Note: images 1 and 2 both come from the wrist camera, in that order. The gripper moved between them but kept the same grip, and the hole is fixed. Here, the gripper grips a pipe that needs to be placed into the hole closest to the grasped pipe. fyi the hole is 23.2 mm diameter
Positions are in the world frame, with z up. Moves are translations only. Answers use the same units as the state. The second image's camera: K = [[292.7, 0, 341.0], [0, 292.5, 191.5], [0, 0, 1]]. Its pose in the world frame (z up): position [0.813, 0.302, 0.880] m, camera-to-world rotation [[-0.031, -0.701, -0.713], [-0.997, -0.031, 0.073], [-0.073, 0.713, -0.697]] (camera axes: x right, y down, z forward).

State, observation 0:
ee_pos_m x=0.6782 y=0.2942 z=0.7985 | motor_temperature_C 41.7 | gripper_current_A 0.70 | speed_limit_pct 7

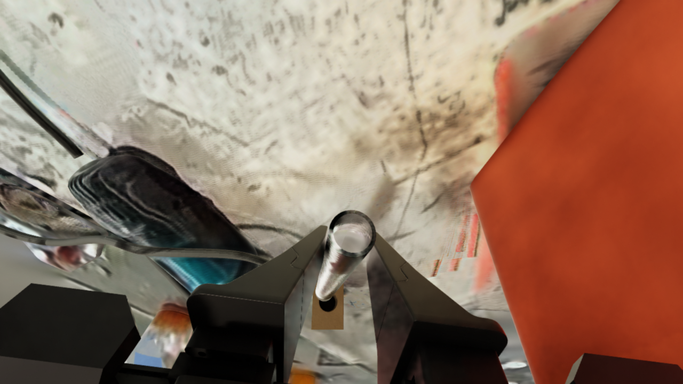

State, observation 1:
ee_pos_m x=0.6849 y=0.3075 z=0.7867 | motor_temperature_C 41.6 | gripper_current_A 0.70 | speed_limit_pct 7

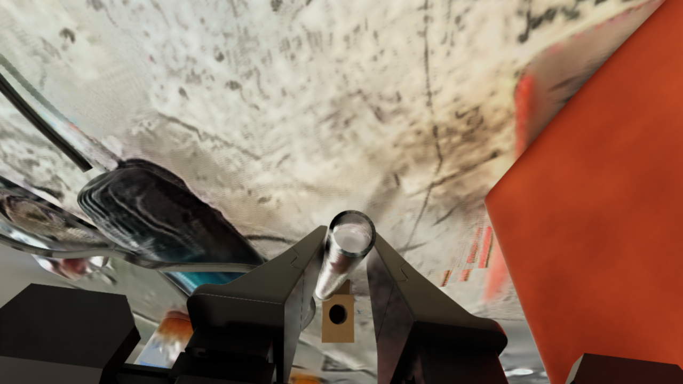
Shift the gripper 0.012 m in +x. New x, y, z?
x=0.6969 y=0.3075 z=0.7867
